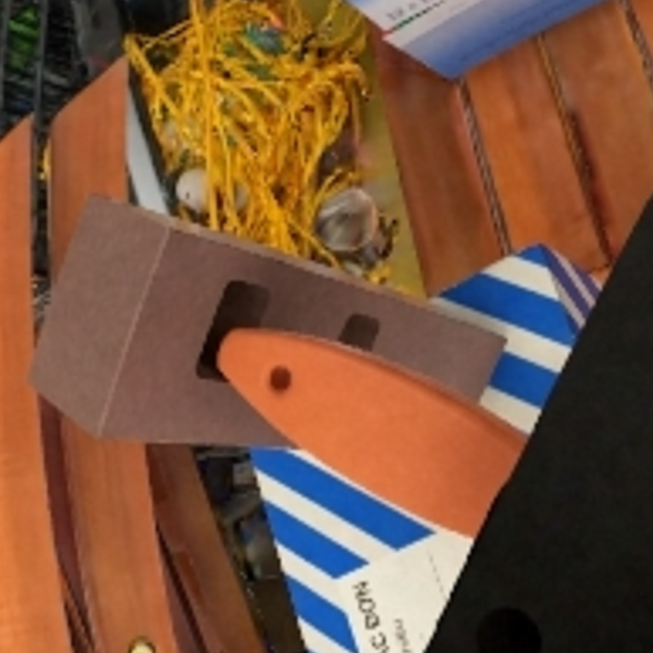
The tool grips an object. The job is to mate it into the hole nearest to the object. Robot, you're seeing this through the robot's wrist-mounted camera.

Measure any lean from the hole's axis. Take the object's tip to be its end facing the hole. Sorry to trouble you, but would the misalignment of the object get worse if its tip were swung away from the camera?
No

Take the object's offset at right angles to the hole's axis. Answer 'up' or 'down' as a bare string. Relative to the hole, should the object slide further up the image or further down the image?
up

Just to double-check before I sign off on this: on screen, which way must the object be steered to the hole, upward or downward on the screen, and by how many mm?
Upward, 2.6 mm

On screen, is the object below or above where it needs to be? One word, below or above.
below

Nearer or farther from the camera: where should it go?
farther
